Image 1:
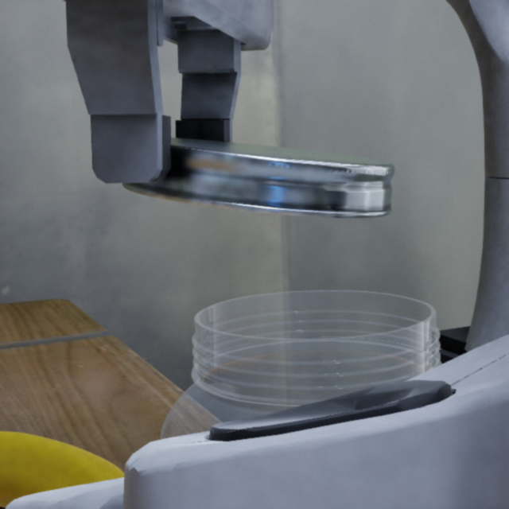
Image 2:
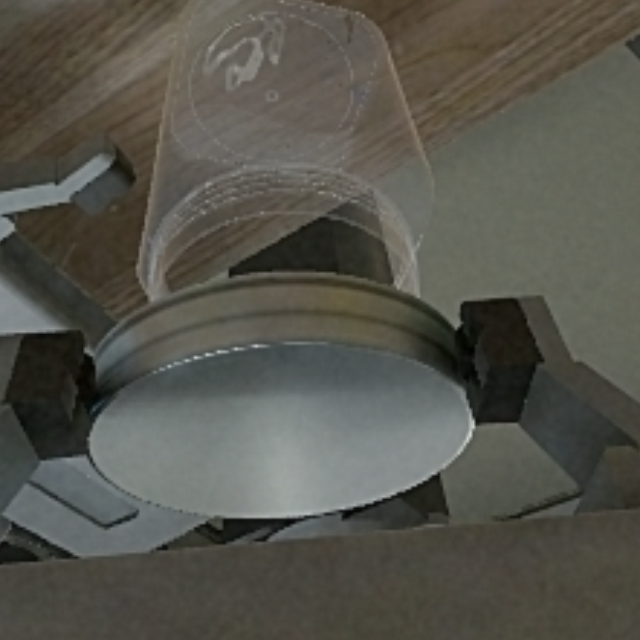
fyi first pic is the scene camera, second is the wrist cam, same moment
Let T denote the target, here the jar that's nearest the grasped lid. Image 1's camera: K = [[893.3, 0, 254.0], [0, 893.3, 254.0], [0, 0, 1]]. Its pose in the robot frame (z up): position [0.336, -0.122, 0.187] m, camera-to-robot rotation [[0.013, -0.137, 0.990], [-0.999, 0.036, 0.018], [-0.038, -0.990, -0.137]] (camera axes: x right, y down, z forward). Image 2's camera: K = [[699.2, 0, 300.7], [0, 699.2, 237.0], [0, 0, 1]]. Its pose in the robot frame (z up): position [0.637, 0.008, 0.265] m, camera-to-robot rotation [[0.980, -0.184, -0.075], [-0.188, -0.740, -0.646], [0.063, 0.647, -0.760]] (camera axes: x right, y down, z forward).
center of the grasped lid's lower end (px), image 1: (257, 198)
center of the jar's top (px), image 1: (314, 311)
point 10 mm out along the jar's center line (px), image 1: (313, 280)
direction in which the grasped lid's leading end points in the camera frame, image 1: [-0.10, 0.98, 0.16]
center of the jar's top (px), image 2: (286, 316)
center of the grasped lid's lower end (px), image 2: (279, 386)
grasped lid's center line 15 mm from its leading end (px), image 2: (282, 448)
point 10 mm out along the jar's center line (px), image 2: (288, 343)
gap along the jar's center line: 0.037 m
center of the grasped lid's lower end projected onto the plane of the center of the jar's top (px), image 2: (273, 274)
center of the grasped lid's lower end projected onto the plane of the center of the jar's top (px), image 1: (261, 313)

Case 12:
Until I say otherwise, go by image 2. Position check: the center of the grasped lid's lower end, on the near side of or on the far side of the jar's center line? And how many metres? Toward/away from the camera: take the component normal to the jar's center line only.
near side, 0.016 m

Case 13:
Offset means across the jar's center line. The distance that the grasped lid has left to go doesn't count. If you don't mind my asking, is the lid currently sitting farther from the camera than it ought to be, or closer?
closer

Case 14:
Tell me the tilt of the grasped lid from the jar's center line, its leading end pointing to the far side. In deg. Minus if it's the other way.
-8

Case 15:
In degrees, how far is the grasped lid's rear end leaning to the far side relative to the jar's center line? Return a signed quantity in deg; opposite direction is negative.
8

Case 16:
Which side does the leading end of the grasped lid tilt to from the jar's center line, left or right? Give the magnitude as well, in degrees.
0°

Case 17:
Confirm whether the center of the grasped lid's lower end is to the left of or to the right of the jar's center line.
left

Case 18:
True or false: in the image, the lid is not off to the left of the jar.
False

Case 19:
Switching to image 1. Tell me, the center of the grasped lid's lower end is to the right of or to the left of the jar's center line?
left

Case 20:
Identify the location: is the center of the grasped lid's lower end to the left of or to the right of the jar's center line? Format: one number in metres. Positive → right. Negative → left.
-0.017
